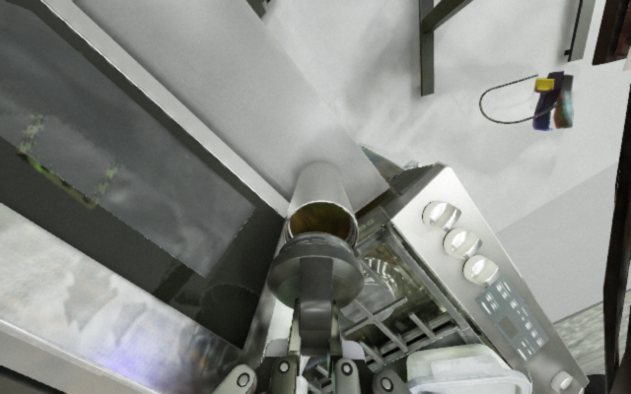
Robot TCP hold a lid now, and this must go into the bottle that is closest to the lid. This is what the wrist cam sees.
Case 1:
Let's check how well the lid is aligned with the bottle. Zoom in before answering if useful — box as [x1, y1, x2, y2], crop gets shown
[190, 174, 410, 394]
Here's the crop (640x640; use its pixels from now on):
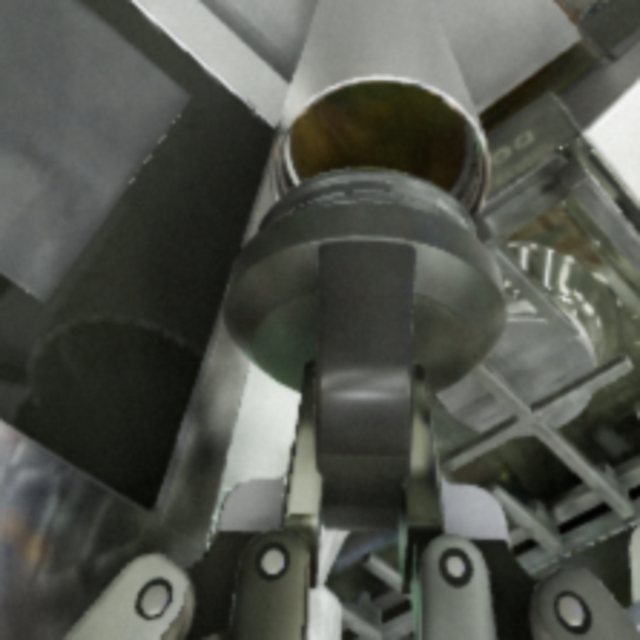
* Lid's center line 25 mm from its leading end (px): (365, 311)
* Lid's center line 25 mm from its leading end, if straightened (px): (366, 294)
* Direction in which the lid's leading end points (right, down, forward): [0.01, -0.59, 0.80]
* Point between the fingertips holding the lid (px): (363, 393)
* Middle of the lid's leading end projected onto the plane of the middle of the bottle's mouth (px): (366, 198)

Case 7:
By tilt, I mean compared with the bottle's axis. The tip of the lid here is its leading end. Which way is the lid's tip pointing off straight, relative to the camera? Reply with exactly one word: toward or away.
toward

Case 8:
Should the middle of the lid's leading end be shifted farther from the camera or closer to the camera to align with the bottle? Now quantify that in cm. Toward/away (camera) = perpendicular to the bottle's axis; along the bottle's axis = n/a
0.8 cm closer

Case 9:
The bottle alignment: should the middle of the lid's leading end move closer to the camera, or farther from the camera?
Closer
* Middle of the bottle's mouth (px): (380, 178)
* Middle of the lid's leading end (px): (366, 235)
